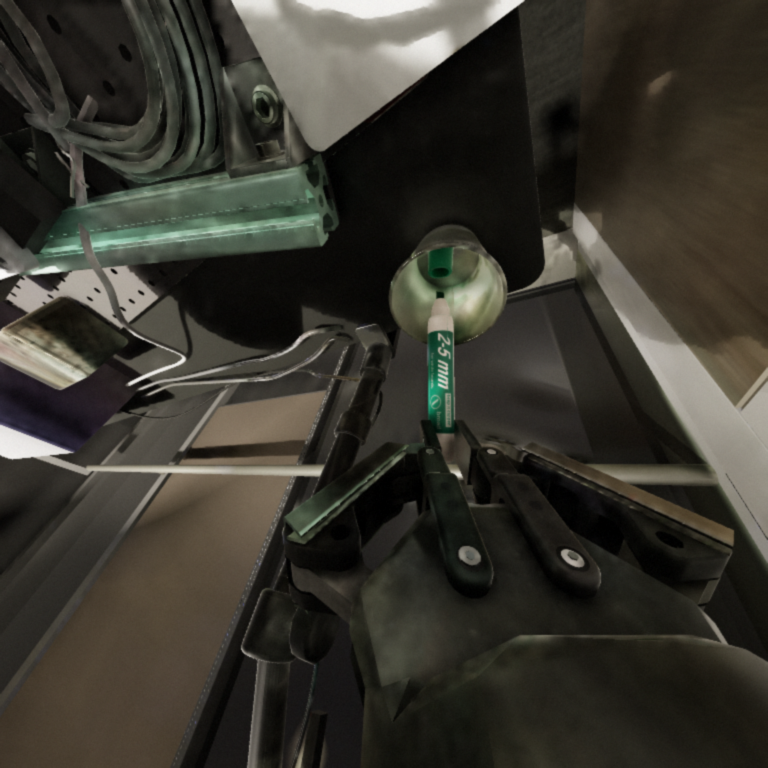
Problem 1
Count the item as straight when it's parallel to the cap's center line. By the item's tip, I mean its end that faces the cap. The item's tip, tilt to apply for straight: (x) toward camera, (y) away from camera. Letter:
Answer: x

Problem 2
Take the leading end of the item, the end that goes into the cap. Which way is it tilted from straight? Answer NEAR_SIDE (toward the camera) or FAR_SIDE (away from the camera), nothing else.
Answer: FAR_SIDE
